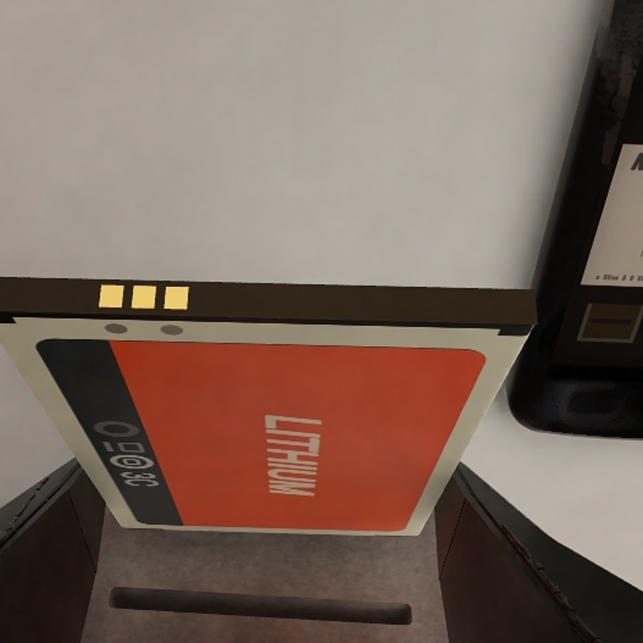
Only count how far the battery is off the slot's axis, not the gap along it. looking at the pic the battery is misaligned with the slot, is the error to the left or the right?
to the right
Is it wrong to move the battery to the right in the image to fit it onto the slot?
Yes
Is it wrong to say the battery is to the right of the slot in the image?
No
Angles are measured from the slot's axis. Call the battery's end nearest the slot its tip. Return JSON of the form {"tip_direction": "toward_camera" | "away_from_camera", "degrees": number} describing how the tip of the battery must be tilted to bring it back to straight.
{"tip_direction": "toward_camera", "degrees": 24}
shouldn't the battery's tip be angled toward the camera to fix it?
yes
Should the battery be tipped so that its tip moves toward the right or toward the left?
Its tip should move toward the left.
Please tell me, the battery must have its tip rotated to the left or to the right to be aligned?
To the left.
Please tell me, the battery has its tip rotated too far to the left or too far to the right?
Too far to the right.
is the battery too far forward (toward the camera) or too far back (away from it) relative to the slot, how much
too far back, 10.5 mm
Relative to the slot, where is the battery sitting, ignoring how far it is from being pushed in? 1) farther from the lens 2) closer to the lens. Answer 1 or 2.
1
